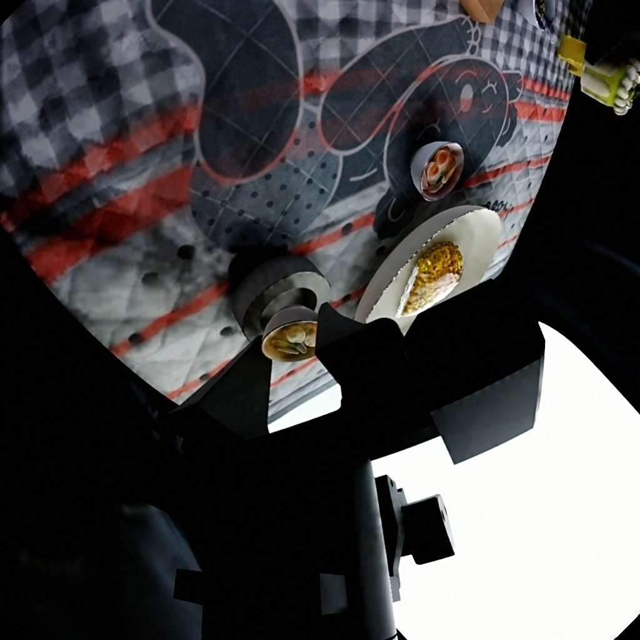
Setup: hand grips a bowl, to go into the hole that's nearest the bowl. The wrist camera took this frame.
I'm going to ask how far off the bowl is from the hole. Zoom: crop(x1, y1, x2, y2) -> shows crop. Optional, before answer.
crop(230, 250, 340, 360)
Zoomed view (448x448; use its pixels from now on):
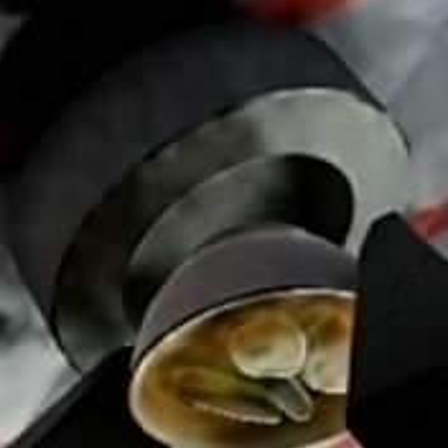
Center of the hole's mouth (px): (242, 256)
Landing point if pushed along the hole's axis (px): (238, 248)

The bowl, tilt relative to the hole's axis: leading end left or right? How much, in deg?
Right, 18 degrees
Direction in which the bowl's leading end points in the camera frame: [-0.22, -0.79, 0.58]
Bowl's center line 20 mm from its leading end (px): (276, 379)
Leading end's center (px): (252, 268)
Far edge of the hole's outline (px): (282, 313)

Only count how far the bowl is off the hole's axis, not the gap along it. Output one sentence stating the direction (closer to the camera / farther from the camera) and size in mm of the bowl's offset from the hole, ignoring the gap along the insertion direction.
The bowl is 2 mm closer to the camera.

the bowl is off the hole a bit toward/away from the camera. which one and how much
toward, 2 mm
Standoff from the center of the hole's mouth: 5 mm
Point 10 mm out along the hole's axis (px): (273, 301)
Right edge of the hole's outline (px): (349, 182)
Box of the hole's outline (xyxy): [121, 153, 354, 349]
